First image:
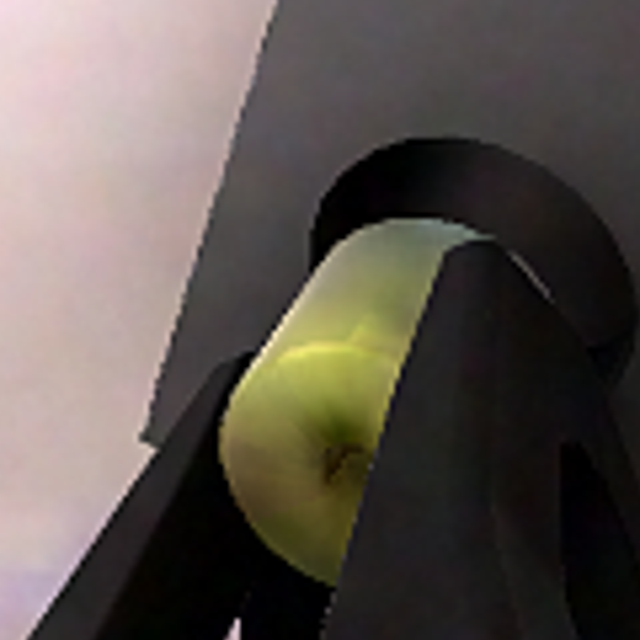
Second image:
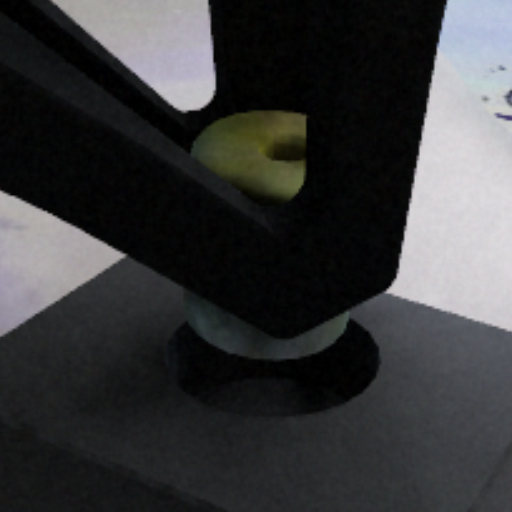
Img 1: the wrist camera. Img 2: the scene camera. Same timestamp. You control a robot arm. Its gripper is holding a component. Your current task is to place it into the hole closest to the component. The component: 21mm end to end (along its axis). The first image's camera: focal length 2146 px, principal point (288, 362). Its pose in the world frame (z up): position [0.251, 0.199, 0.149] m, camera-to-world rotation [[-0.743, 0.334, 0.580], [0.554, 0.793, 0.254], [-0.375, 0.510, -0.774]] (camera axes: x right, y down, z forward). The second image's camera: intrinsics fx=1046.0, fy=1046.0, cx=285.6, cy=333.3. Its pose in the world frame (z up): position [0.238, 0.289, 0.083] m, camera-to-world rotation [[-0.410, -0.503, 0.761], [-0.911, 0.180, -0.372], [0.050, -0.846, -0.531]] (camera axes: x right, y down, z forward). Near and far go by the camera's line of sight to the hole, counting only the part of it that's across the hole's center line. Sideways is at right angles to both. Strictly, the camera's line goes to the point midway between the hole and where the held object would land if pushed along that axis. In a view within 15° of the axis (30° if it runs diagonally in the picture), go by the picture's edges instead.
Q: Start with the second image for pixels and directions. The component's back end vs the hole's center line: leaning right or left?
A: Right
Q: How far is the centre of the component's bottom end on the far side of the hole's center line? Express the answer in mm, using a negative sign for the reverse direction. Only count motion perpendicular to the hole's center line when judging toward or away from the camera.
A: 1
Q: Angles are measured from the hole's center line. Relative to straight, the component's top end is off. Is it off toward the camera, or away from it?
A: toward
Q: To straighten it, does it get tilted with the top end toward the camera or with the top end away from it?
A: Top away
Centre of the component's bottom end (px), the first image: (434, 338)
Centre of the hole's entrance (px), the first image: (469, 290)
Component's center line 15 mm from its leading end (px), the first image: (378, 432)
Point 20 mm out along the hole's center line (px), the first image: (380, 429)
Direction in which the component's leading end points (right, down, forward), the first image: [0.31, -0.44, 0.84]
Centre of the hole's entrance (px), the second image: (273, 352)
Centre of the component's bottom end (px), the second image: (266, 307)
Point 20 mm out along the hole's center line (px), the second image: (281, 200)
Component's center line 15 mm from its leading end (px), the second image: (281, 197)
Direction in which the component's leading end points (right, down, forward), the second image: [-0.13, 0.79, 0.59]
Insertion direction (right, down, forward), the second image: [-0.05, 0.85, 0.53]
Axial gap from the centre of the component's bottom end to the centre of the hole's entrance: 6 mm
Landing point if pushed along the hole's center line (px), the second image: (264, 346)
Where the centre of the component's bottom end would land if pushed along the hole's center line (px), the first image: (457, 302)
